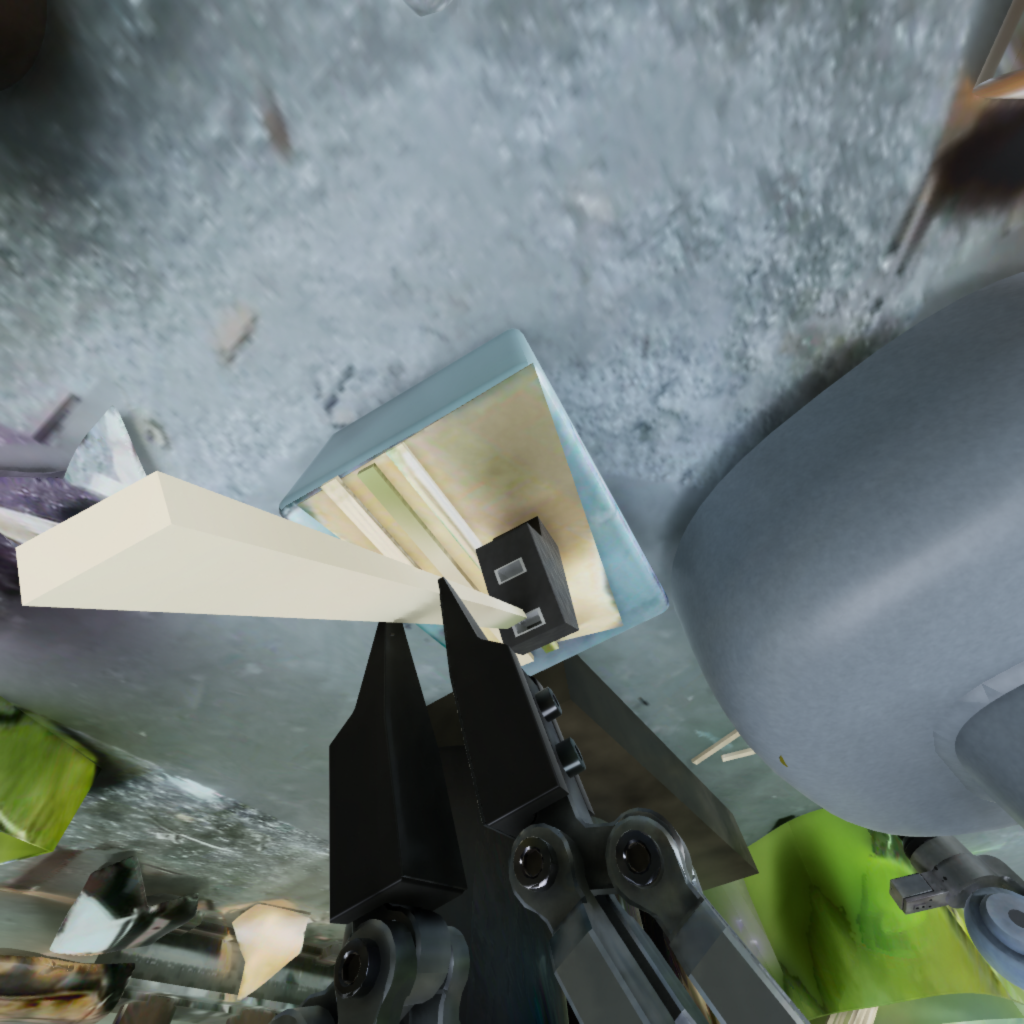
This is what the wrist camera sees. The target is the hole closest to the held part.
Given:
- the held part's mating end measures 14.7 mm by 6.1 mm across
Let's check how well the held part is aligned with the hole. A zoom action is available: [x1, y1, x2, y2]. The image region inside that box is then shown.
[440, 570, 570, 700]
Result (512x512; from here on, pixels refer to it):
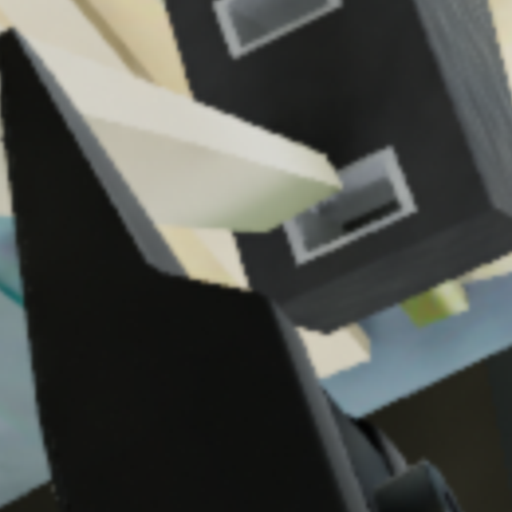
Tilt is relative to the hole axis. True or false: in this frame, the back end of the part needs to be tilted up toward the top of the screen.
True
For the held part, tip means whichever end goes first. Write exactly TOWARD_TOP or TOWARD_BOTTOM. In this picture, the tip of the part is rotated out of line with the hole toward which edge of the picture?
TOWARD_TOP
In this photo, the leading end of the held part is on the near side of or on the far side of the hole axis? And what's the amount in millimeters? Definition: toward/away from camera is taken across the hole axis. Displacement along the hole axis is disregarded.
far side, 6.5 mm
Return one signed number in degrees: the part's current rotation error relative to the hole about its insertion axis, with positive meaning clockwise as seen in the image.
-6.6
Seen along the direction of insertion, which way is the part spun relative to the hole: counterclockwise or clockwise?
It's spun counterclockwise.
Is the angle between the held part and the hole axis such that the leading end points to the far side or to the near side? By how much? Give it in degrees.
far side, 17.0°
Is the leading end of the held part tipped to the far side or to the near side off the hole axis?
far side
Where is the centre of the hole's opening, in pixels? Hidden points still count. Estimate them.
[344, 205]
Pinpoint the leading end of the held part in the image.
[295, 193]
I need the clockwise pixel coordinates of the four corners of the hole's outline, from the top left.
[288, 201], [383, 156], [402, 209], [305, 254]
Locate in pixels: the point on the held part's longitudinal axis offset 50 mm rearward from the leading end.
[236, 181]
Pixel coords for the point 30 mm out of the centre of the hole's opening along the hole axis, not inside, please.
[266, 170]
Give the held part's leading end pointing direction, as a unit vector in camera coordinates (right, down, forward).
[0.16, 0.27, 0.95]
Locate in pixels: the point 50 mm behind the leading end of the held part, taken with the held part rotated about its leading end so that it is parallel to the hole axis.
[146, 128]
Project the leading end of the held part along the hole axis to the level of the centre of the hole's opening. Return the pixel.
[307, 199]
